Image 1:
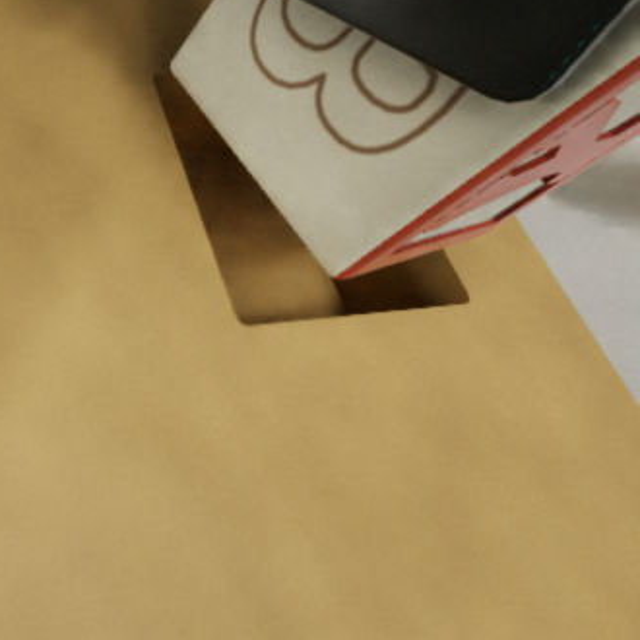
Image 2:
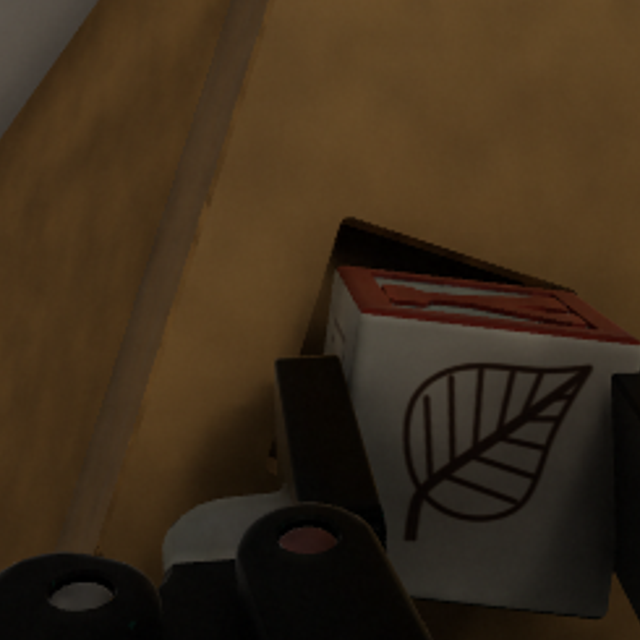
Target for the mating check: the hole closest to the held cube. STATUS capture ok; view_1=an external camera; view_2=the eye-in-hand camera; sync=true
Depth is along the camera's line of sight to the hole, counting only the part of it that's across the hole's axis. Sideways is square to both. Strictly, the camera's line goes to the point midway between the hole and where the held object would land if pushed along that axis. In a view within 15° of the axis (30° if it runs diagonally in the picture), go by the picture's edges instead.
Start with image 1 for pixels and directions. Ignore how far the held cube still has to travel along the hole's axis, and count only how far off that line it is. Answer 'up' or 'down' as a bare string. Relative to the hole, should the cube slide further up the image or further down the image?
down

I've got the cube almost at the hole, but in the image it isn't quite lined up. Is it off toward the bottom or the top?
top

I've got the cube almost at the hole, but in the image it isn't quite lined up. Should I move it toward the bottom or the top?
bottom

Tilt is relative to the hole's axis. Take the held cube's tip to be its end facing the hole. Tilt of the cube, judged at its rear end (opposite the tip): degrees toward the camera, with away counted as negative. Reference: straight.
-10°

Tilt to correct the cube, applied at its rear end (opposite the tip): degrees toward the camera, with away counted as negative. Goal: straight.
10°

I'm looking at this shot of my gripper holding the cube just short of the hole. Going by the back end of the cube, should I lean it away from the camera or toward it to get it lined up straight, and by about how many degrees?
Toward the camera, 10°

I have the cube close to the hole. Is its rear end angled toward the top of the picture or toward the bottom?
Top

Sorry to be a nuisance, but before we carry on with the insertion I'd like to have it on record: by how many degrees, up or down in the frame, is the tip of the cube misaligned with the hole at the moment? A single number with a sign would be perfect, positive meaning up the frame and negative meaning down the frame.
-5°

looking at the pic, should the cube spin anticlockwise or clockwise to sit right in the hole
clockwise

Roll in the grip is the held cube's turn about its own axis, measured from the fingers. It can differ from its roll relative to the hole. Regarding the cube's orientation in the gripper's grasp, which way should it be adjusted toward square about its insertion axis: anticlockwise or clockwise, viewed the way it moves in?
Anticlockwise
